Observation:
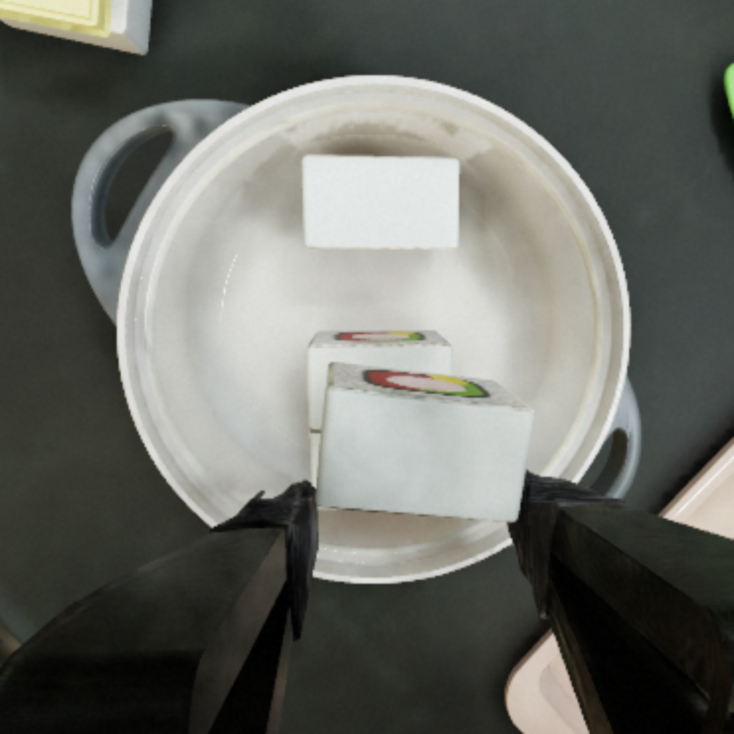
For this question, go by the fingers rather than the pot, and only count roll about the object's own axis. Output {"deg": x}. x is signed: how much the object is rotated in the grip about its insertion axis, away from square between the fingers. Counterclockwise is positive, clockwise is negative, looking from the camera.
{"deg": -8}
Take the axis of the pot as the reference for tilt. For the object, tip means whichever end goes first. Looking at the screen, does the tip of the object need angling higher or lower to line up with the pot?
Higher
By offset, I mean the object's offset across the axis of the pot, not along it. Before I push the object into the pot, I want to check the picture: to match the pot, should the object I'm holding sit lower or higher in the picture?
higher
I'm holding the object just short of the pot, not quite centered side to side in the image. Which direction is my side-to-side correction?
Leftward.
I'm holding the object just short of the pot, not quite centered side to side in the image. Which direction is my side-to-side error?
Rightward.
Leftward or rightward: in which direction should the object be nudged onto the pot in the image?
Leftward
